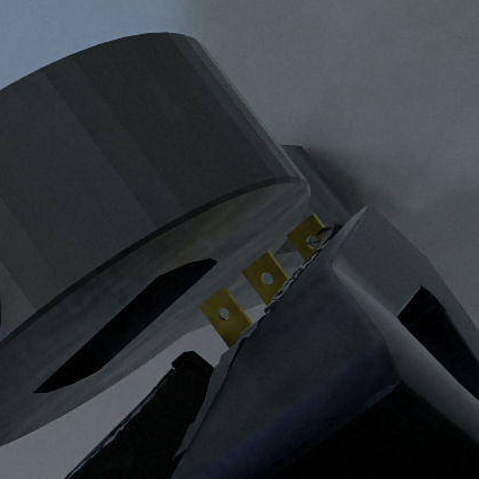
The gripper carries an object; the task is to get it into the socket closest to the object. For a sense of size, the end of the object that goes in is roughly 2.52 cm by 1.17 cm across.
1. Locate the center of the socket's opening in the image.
(126, 327)
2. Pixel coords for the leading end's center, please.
(255, 261)
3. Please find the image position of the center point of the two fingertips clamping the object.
(293, 323)
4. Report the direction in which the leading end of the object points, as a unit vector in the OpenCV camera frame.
[-0.59, -0.80, 0.06]
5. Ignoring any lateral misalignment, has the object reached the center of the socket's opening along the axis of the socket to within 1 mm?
No
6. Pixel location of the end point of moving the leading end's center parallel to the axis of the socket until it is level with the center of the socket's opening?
(237, 237)
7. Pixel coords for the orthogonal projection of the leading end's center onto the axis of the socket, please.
(143, 350)
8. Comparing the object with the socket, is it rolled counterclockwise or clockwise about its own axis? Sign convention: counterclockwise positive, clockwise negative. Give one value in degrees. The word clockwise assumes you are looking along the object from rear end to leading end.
-2
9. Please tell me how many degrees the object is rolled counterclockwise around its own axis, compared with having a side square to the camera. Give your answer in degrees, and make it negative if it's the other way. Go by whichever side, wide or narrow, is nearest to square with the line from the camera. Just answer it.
22
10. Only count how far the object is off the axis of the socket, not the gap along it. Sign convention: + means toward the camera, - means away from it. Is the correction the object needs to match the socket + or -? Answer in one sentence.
The correction is -.
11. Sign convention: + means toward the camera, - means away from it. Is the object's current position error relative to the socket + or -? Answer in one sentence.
The error is +.
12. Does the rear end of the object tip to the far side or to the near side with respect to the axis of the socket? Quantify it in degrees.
Far side, 5 degrees
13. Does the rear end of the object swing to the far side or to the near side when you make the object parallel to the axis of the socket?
Near side
